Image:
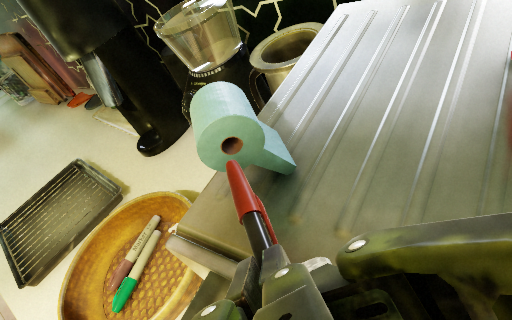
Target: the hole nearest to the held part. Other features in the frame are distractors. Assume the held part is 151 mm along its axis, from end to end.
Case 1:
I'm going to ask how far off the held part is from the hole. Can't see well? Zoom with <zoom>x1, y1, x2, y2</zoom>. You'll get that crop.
<zoom>170, 120, 280, 230</zoom>
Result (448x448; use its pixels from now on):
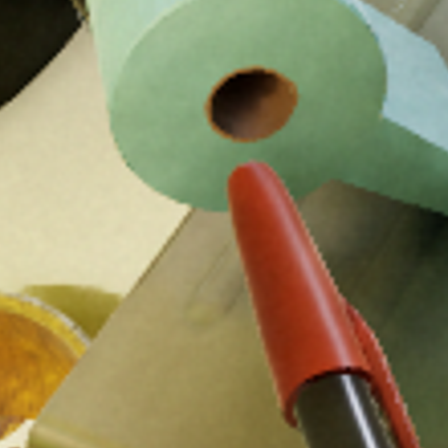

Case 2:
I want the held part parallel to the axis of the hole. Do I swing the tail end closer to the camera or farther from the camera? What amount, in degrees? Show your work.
Leading end at (250, 178)
30 mm back along its center line: (313, 352)
If it were straight, that would be at (301, 342)
The difference has a component of 13.9 px farther from the camera
At about 6.0 px/mm, that's 13.9 / 6.0 = 2.3 mm
Its tail end leans asin(2.3 / 30) = 4° that way, so its leading end points closer to the camera
Answer: 4° closer

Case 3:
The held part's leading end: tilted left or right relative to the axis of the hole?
left
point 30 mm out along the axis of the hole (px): (300, 247)
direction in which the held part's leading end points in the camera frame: [-0.29, -0.65, 0.70]

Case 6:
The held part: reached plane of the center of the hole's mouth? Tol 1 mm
no
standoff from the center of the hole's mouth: 12.8 mm
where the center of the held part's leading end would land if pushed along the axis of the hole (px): (232, 121)
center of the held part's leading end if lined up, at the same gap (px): (271, 161)
